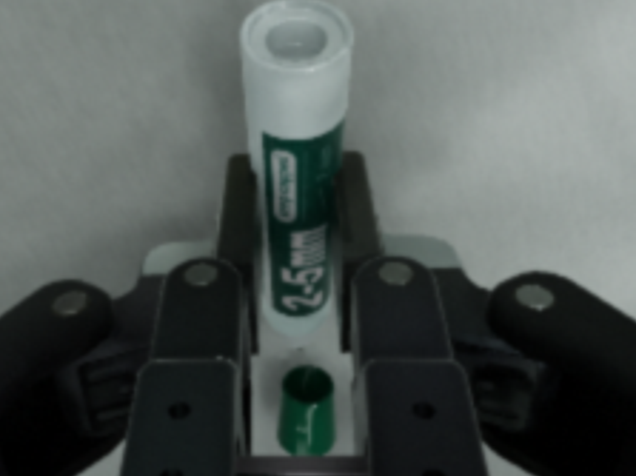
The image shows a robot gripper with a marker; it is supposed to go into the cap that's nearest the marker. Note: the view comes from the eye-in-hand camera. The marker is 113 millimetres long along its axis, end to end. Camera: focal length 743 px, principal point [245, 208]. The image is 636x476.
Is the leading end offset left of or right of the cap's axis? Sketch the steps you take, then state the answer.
Leading end at [299, 343], cap at [307, 384]
Gap along the axis ≈ 17.1 mm
Pushed straight in, it lands at [298, 384]
Its miss has a component of 9.2 px left
Scale that way ≈ 3.39 px/mm
Offset = 9.2 / 3.39 = 2.7 mm
So: left
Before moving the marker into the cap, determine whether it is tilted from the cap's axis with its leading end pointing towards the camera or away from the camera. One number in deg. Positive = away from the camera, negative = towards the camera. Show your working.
If it were straight, the marker would be seen about 44° from end-on
It's seen about 26° from end-on
Its rear end leans 44 - 26 = 18° towards the camera, so its leading end points away from the camera
So: 18
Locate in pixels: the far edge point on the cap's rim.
[308, 367]
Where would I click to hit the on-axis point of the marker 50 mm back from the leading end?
[300, 246]
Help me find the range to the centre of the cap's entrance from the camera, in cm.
22.7 cm
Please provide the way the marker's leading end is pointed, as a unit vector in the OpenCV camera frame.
[0.06, 0.59, 0.81]
